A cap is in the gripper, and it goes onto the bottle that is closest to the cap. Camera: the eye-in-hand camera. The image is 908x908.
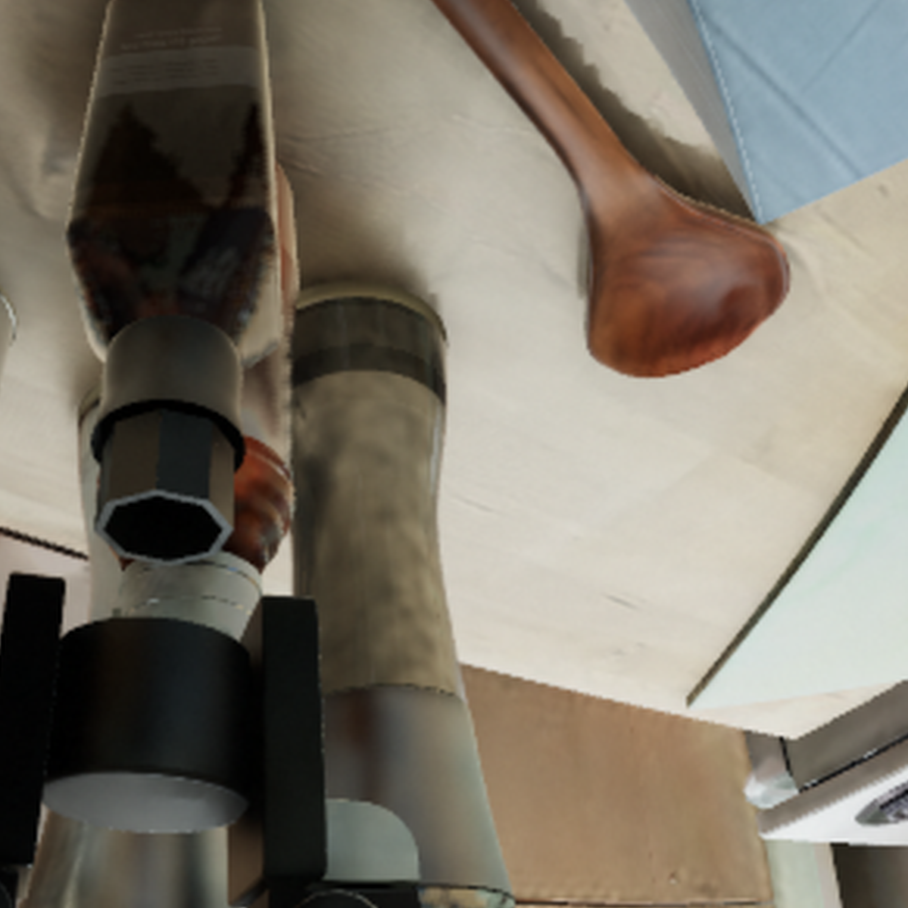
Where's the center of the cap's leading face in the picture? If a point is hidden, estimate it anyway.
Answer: [152, 660]
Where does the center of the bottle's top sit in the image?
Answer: [162, 530]
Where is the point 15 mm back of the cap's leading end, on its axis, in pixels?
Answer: [145, 767]
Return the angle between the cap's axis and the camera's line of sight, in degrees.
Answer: 65
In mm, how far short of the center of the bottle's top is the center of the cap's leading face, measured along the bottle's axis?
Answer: 28 mm
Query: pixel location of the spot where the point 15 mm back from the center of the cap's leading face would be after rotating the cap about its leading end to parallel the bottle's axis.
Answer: [144, 766]
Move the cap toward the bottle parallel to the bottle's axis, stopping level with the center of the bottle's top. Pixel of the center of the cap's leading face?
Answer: [165, 485]
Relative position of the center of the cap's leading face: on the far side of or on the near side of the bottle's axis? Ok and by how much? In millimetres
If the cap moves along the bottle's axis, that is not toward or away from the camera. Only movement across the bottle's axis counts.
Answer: 12 mm to the near side
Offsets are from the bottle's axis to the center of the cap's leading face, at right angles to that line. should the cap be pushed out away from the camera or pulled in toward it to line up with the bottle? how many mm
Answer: pushed out away from the camera, 12 mm
